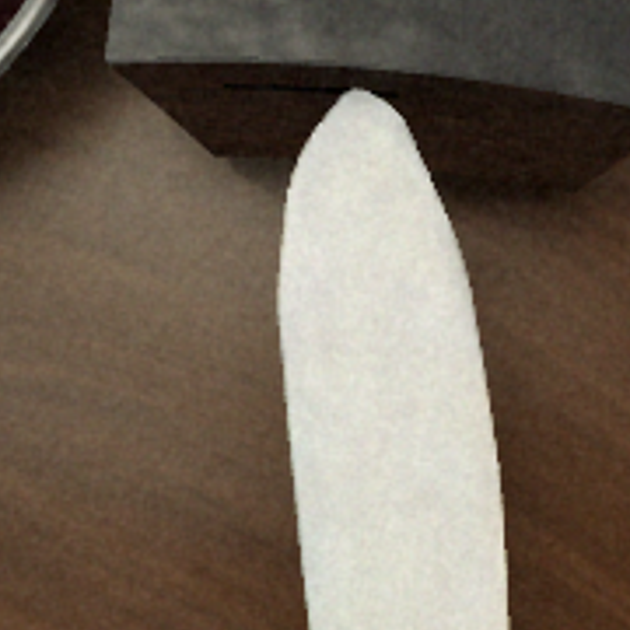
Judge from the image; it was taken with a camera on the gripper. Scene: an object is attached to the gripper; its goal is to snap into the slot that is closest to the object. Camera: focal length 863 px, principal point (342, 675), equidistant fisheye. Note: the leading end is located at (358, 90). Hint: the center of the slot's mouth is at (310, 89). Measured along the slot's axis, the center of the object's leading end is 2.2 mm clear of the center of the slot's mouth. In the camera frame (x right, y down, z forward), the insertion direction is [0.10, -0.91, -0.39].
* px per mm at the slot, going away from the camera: 1.9
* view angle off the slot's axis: 75°
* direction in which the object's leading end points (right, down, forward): [-0.07, -0.92, -0.38]
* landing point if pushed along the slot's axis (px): (359, 73)
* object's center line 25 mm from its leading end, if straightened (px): (338, 284)

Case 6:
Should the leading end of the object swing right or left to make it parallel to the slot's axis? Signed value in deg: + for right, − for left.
+9

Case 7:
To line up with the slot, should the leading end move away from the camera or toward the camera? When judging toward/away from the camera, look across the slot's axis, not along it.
away

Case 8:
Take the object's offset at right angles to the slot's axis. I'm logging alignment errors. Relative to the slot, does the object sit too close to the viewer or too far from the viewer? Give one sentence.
It sits too close to the viewer.
